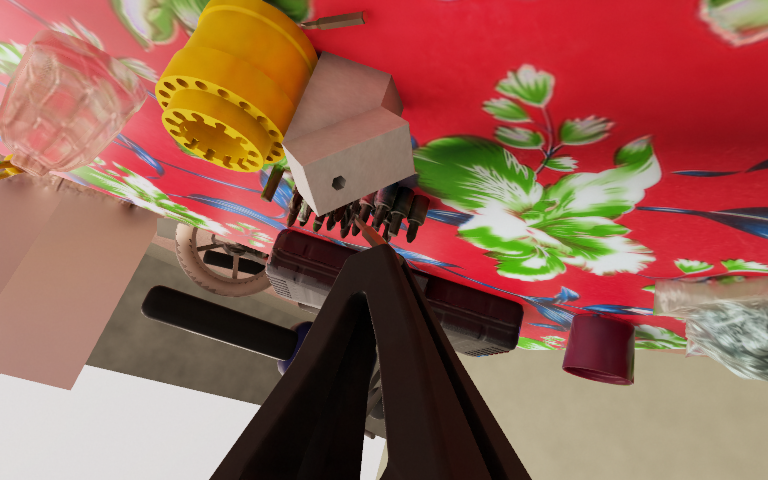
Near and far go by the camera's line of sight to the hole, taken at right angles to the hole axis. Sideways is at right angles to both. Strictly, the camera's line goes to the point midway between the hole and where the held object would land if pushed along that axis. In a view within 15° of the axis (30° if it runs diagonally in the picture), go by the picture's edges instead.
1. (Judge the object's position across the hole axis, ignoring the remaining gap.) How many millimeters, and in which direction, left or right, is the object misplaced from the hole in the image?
4 mm, left
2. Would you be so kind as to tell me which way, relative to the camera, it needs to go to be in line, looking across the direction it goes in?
Toward the camera
